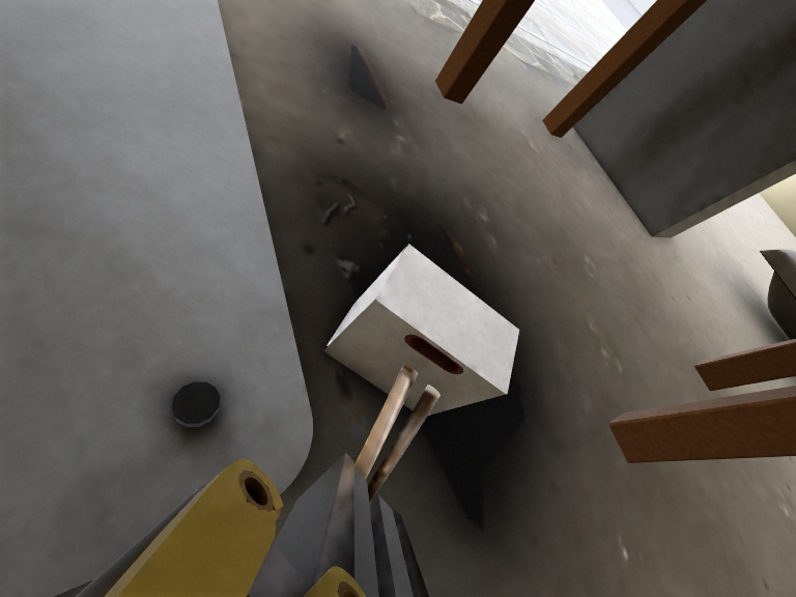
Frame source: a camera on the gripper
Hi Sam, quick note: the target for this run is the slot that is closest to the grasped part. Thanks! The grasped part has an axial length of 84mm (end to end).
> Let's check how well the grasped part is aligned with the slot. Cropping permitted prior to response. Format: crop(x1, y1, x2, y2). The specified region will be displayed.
crop(300, 270, 530, 500)
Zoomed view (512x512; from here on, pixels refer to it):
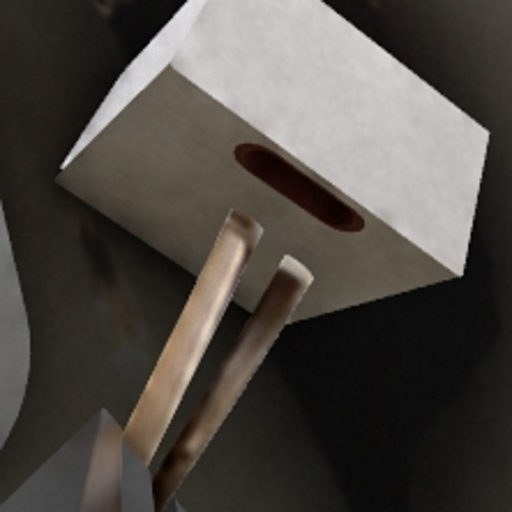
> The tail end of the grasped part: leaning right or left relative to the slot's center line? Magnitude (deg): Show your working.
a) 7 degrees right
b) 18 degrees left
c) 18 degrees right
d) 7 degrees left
Leading end at (274, 240)
30 mm back along its center line: (201, 375)
If it were straight, that would be at (218, 384)
The difference has a component of 19.5 px left
At about 5.7 px/mm, that's 19.5 / 5.7 = 3.4 mm
Its tail end leans asin(3.4 / 30) = 7° that way, so its leading end points right
Final answer: d
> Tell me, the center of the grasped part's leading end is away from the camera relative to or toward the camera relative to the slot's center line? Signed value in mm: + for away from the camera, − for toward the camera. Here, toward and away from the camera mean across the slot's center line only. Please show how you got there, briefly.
Leading end at (274, 240), slot at (298, 189)
Gap along the axis ≈ 12.3 mm
Pushed straight in, it lands at (292, 191)
Its miss has a component of 4.7 px away from the camera
Scale that way ≈ 2.51 px/mm
Offset = 4.7 / 2.51 = 1.9 mm
Final answer: +1.9
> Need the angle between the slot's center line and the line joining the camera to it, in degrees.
58
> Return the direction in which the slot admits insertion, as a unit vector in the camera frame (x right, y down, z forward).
[0.37, -0.69, 0.62]
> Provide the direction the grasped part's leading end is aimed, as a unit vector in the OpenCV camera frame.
[0.48, -0.65, 0.59]
